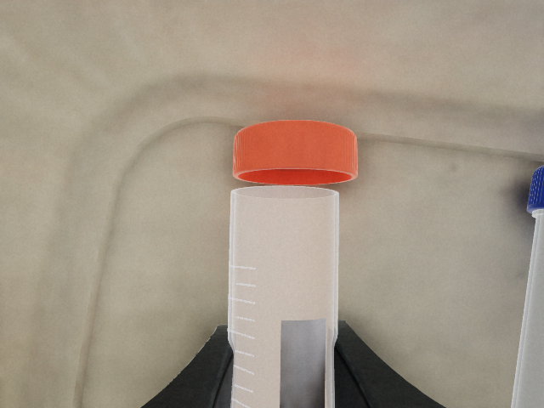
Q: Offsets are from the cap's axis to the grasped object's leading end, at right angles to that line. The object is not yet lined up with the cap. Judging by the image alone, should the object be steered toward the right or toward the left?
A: Toward the right
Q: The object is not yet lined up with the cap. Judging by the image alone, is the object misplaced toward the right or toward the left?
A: Toward the left
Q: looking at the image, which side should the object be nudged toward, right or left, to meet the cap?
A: right
